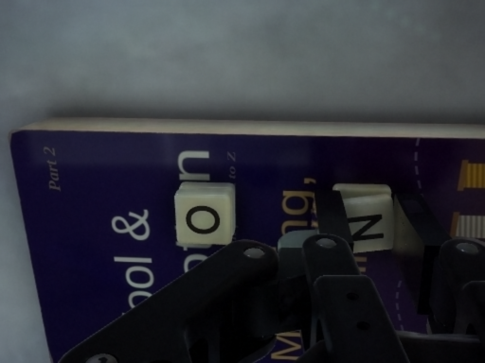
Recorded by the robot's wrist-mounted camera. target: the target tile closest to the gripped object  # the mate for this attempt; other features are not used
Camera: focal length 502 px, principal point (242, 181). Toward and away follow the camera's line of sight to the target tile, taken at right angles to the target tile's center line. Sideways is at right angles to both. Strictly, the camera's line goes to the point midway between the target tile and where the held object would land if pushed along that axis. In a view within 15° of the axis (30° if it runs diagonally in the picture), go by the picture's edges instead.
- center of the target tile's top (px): (360, 214)
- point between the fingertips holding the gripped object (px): (363, 219)
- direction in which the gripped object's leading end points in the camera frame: [0.09, -0.38, 0.92]
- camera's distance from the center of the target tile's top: 17.6 cm
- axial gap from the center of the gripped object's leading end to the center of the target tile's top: 1.0 mm
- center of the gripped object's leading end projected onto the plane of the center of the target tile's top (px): (363, 220)
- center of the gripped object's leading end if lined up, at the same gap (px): (361, 215)

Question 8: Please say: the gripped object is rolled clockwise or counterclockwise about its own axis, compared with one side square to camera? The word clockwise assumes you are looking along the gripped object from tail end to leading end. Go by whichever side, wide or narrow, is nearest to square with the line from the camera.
clockwise

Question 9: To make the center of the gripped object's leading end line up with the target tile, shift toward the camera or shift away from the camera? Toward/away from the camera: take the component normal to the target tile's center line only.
toward

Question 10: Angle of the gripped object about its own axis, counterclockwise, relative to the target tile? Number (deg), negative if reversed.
10

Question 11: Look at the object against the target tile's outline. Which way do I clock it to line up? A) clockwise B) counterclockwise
A

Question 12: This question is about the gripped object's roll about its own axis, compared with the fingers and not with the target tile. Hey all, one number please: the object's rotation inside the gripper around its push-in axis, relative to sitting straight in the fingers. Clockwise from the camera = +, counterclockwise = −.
-10°
